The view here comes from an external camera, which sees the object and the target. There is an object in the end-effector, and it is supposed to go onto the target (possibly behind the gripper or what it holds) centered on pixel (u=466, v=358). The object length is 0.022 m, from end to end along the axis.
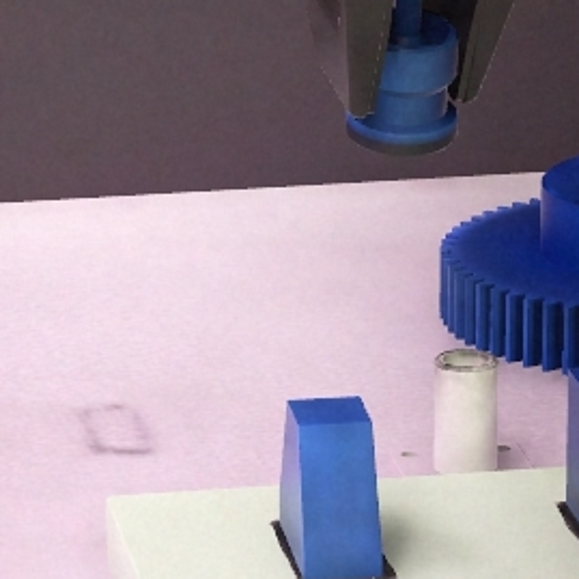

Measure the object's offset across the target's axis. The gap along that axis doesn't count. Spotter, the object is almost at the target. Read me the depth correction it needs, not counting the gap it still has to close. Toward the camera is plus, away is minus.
-2 mm
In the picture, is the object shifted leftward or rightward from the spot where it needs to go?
It's shifted leftward.
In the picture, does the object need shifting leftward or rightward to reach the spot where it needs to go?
It needs shifting rightward.
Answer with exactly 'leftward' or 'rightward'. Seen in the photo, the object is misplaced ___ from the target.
leftward
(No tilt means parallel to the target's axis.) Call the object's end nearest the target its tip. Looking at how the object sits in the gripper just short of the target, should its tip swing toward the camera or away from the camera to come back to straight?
Its tip should swing 11.0° toward the camera.
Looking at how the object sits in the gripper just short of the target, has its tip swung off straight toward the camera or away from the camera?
Its tip has swung 11.0° away from the camera.
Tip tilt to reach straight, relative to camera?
11.0° toward the camera.
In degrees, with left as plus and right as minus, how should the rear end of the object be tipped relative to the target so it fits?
+3.0°
